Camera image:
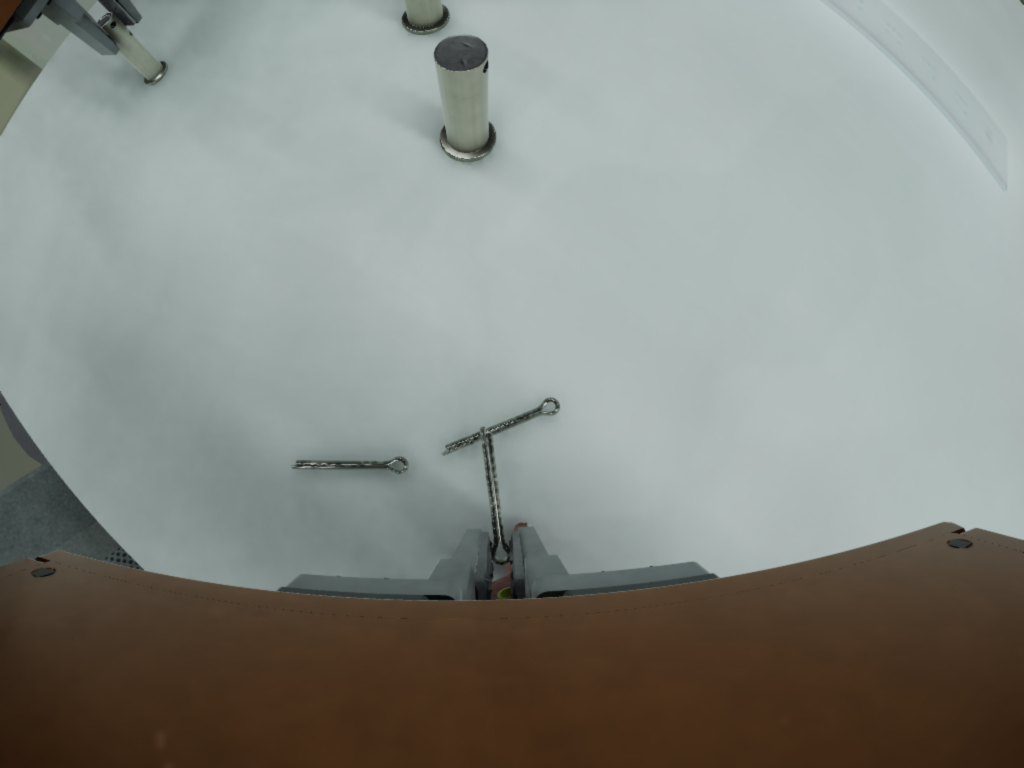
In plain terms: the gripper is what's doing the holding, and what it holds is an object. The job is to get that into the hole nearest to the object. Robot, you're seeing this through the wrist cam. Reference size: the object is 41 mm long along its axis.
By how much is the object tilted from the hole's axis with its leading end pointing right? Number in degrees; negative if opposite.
-9
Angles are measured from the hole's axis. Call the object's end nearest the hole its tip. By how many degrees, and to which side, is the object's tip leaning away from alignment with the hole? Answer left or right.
9 degrees, left
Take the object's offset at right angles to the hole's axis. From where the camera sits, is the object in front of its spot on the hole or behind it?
behind
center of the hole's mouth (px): [515, 590]
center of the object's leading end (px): [502, 564]
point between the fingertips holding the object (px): [501, 554]
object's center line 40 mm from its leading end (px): [485, 428]
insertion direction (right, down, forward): [0.28, 0.96, -0.02]
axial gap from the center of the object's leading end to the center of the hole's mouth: 8.3 mm
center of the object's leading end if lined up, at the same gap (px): [508, 565]
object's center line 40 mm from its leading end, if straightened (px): [462, 433]
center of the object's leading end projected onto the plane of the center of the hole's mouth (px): [510, 589]
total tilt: 9°
